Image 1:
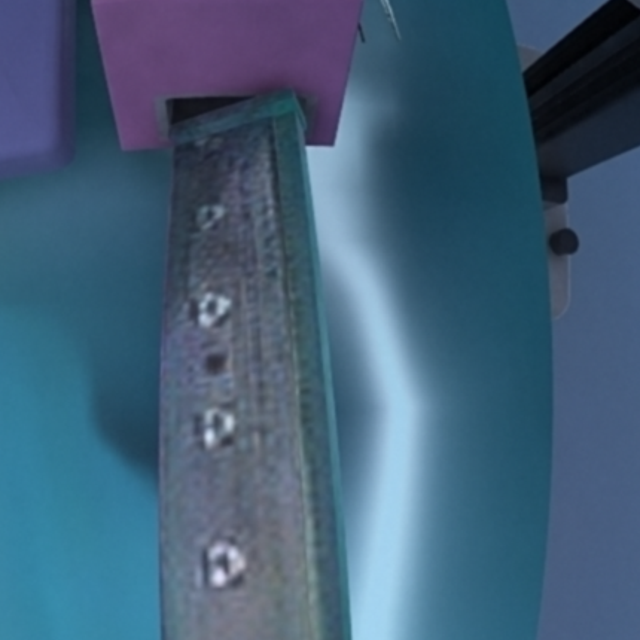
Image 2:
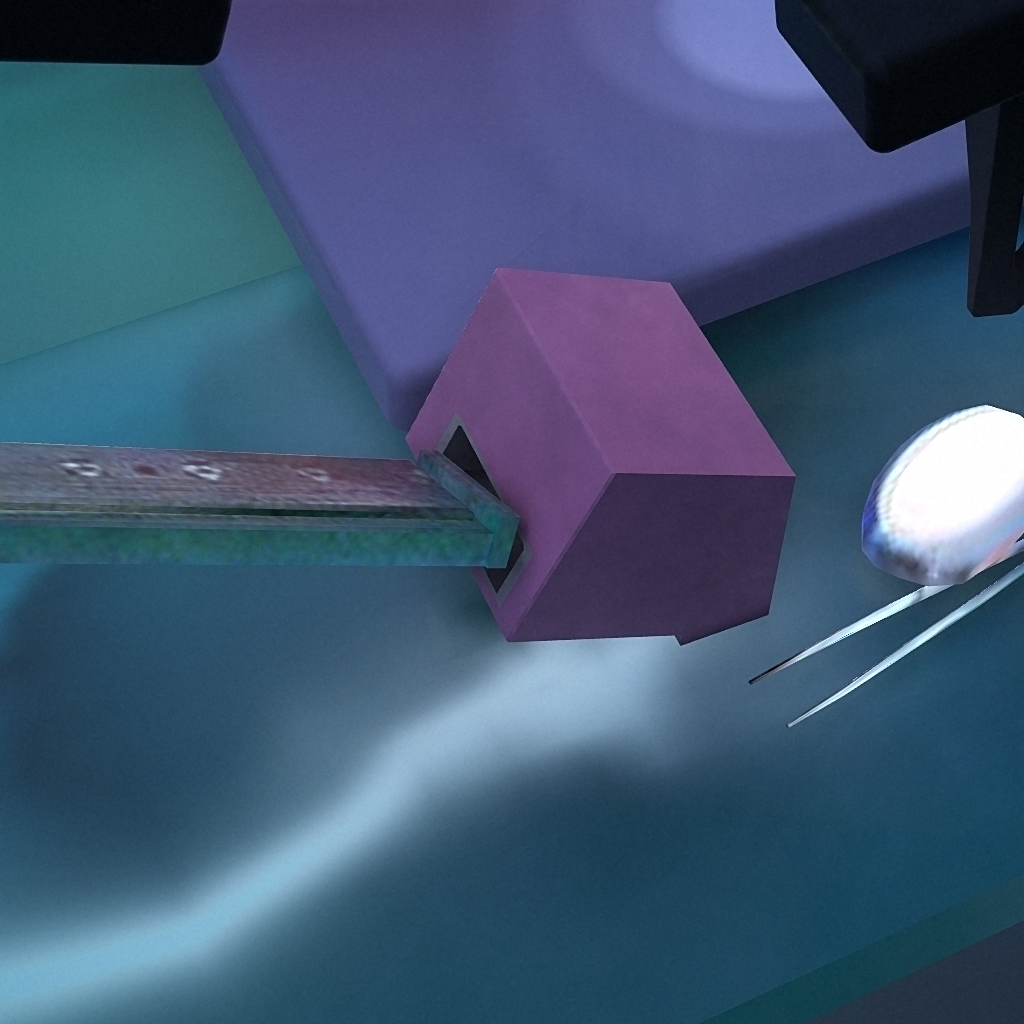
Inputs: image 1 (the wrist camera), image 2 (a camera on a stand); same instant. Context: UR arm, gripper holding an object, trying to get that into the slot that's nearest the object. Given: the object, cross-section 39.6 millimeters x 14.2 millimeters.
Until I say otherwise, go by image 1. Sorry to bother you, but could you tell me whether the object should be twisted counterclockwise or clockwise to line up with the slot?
Clockwise
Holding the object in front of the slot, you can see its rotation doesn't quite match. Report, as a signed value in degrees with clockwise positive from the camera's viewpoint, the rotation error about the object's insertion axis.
-22 degrees
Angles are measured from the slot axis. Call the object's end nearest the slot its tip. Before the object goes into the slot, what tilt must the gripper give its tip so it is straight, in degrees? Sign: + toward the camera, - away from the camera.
+2°
